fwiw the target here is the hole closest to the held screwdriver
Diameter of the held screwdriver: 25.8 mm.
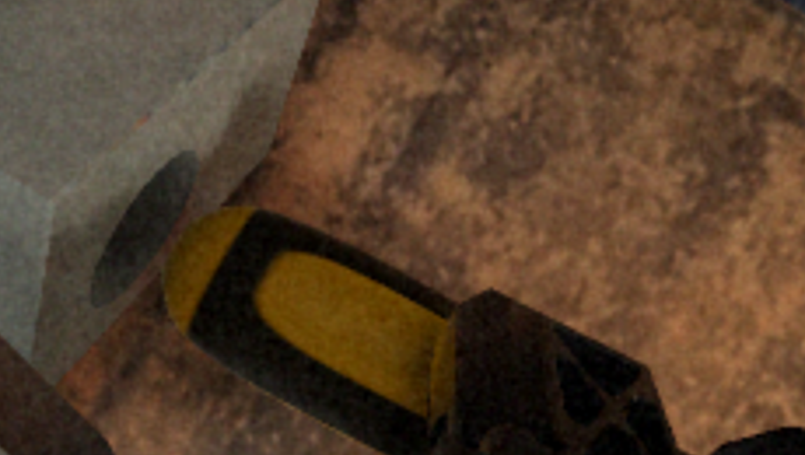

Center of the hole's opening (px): [146, 228]
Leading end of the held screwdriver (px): [173, 244]
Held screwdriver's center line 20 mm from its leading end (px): [287, 306]
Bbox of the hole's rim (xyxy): [89, 149, 198, 308]
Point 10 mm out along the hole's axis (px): [203, 262]
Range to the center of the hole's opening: 17.4 cm
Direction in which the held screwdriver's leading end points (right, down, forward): [-0.88, -0.47, 0.03]
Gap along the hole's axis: 2.3 mm
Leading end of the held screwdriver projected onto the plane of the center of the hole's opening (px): [161, 237]
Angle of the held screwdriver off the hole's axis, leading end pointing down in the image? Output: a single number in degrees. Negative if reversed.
+2
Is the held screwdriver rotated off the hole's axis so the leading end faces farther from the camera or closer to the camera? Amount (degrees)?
4° closer
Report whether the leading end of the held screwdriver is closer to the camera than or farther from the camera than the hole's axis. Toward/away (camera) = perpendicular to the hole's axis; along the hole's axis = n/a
Farther
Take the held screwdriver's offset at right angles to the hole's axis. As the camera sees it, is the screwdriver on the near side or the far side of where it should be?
the far side
